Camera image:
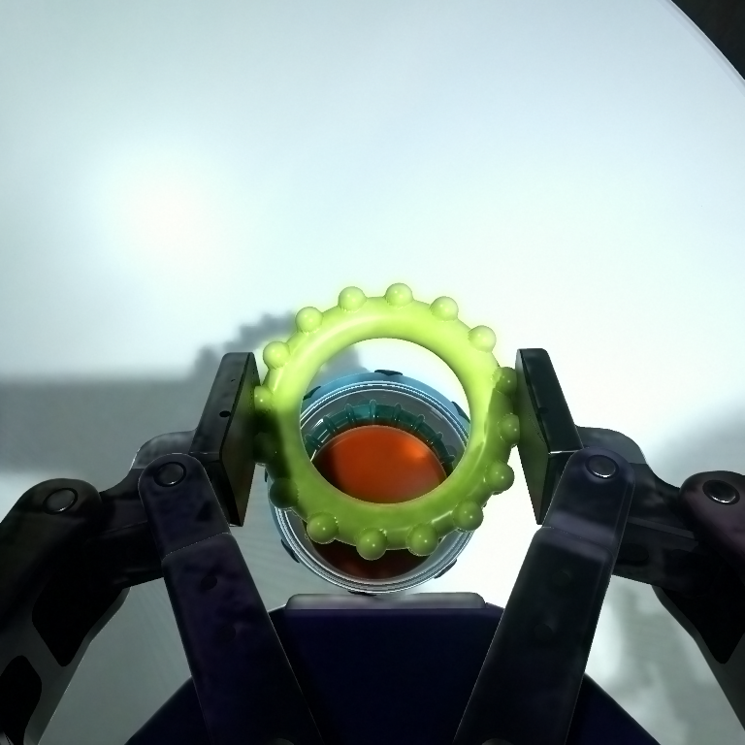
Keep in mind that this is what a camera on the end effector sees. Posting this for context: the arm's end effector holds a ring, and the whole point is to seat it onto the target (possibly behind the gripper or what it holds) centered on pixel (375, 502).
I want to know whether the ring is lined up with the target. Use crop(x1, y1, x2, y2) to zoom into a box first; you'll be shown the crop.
crop(90, 220, 550, 680)
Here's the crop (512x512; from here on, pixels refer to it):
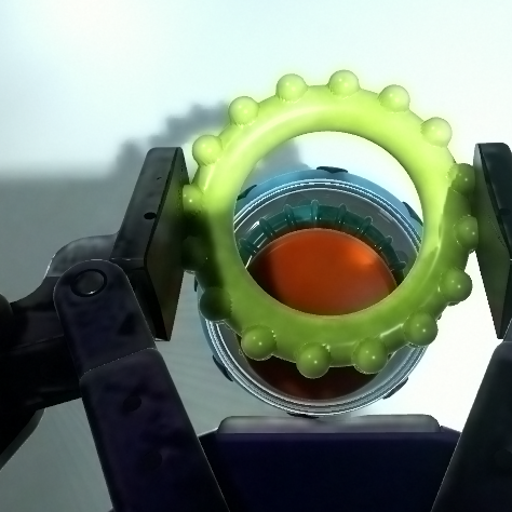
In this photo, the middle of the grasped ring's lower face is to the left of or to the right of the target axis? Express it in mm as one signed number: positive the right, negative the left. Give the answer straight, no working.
+3
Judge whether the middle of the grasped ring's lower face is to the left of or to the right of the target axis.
Right
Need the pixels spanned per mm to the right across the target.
4.3
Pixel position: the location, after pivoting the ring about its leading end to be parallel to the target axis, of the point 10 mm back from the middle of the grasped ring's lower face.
(328, 224)
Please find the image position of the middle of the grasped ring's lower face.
(328, 226)
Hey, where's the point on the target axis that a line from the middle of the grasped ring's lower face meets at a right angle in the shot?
(317, 316)
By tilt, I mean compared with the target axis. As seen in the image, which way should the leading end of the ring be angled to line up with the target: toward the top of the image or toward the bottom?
top
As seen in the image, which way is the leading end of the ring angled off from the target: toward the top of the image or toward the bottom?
bottom
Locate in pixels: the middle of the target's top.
(317, 314)
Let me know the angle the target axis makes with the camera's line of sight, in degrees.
5
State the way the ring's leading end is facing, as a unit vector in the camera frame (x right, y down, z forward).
[0.01, 0.24, 0.97]
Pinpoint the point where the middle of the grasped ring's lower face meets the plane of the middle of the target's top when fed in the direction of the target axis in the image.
(328, 226)
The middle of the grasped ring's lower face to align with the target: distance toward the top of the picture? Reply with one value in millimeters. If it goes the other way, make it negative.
-20
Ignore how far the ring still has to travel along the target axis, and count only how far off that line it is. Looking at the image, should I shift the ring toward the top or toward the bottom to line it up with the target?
Shift it toward the bottom of the image.
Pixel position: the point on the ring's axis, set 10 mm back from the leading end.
(328, 218)
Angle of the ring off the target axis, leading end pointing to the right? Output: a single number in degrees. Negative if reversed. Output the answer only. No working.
0
